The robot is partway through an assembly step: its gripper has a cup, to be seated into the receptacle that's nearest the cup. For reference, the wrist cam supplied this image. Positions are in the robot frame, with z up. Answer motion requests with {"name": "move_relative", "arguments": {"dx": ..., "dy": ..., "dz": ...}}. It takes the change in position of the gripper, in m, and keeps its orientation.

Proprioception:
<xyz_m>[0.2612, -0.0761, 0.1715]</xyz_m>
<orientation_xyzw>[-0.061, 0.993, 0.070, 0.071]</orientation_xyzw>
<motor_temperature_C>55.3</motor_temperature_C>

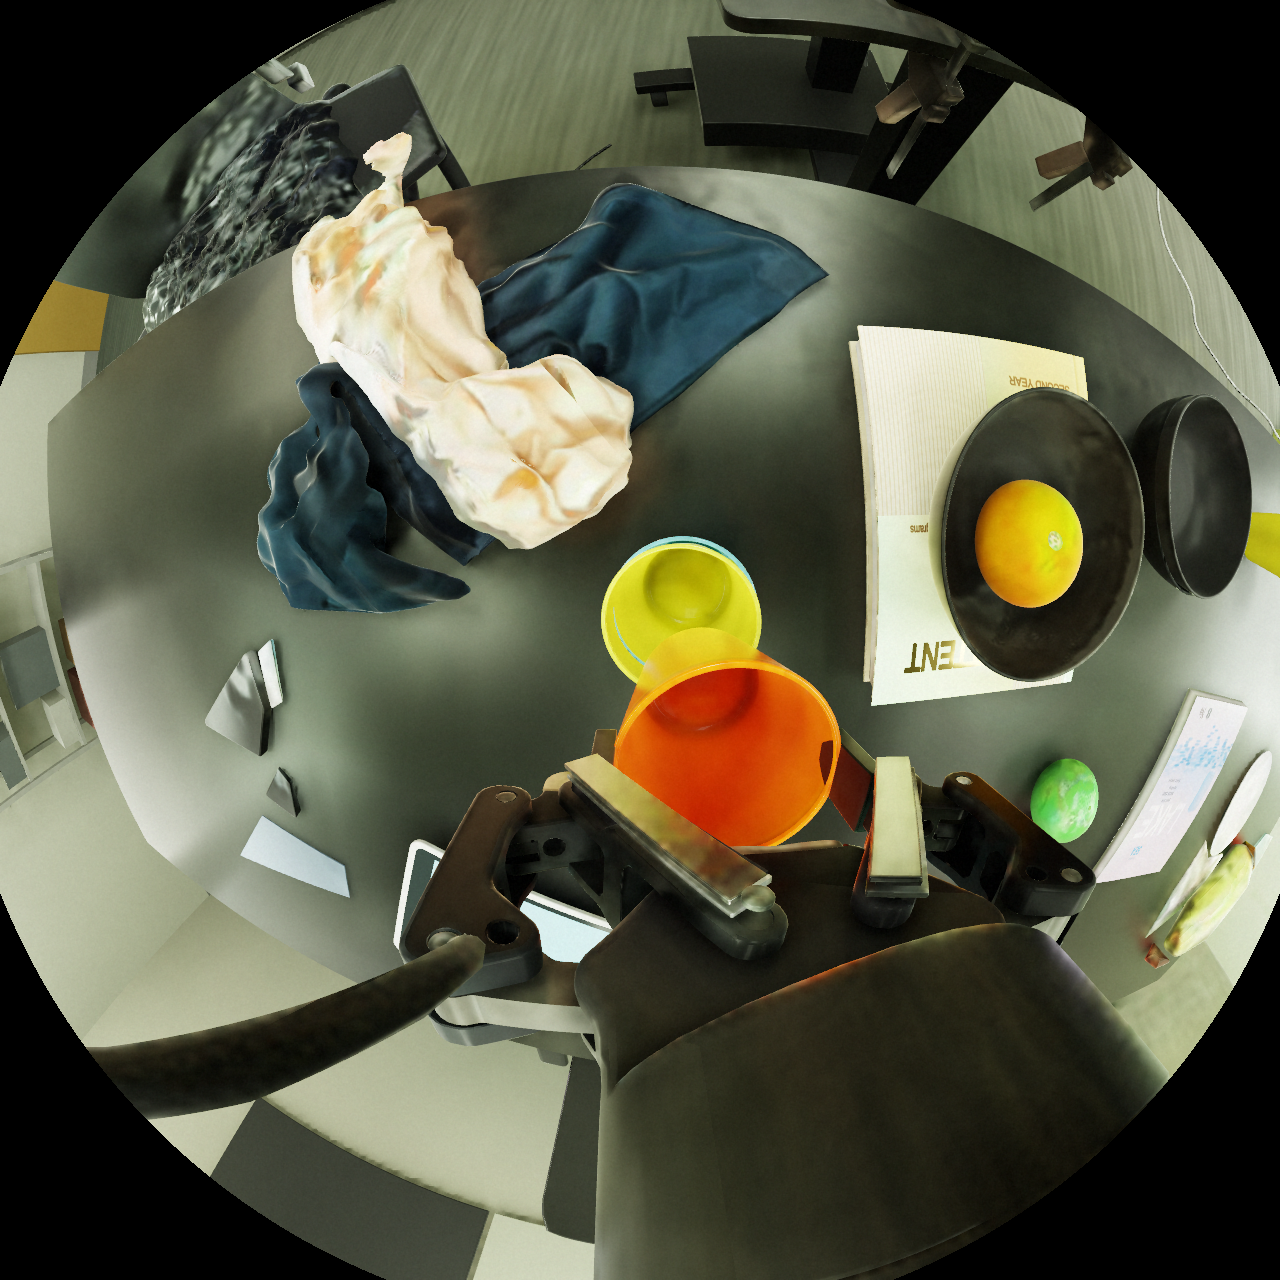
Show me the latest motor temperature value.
55.3 C
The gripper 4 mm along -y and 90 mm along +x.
{"name": "move_relative", "arguments": {"dx": 0.0900, "dy": -0.0040, "dz": 0.0000}}
